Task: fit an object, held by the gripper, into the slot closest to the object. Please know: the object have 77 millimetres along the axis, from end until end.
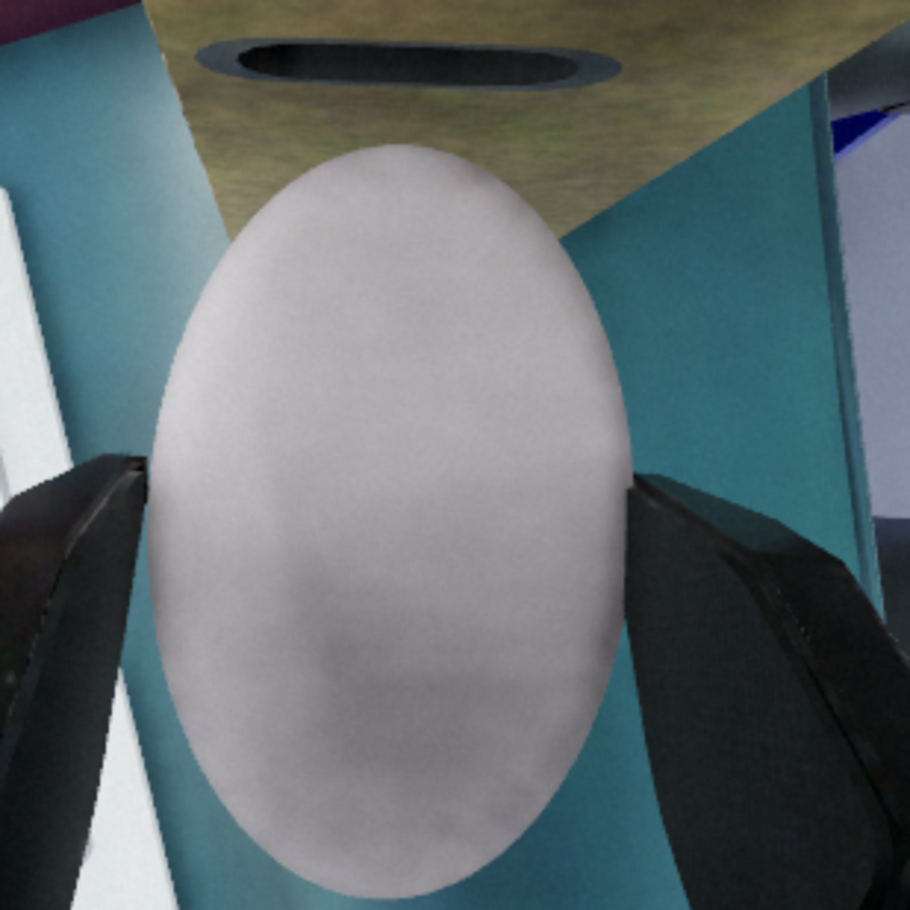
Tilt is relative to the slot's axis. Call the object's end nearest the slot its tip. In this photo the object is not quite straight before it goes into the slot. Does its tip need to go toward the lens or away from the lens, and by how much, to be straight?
Toward the lens, 7°
